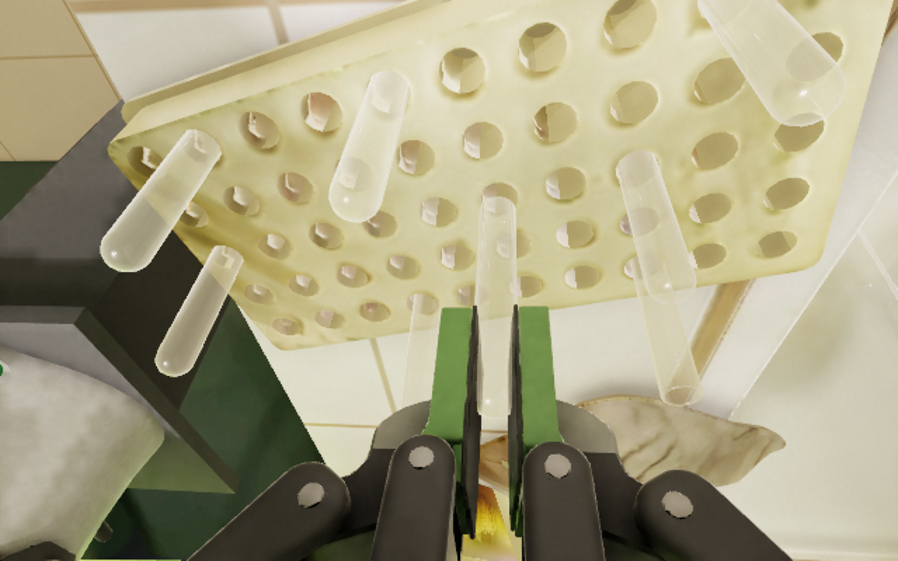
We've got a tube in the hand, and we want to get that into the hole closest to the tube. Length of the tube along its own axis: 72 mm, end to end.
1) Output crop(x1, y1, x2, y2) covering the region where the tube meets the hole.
crop(410, 150, 560, 300)
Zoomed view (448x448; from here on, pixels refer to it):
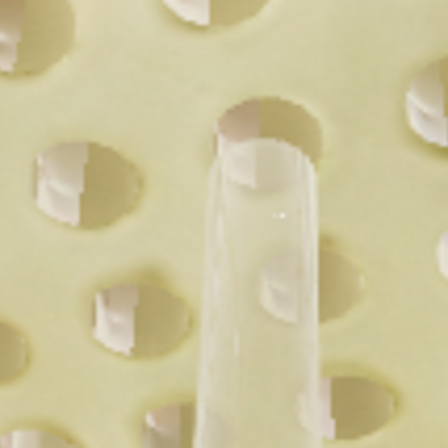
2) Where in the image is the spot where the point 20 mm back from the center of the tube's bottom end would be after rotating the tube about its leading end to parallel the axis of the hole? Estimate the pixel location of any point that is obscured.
(260, 309)
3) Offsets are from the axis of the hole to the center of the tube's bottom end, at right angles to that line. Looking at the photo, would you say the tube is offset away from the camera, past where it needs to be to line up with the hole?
Yes
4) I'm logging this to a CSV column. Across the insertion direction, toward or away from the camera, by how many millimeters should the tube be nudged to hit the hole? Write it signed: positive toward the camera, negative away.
2
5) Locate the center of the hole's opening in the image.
(266, 143)
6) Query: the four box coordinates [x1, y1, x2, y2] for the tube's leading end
[209, 135, 315, 218]
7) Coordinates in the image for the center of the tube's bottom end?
(262, 178)
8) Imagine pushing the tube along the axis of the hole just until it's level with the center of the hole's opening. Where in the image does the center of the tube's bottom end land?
(262, 158)
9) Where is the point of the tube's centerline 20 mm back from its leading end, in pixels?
(259, 310)
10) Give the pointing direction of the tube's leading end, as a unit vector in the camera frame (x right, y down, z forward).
[0.07, -0.74, 0.67]
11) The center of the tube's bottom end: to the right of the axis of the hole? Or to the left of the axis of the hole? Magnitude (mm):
0 mm
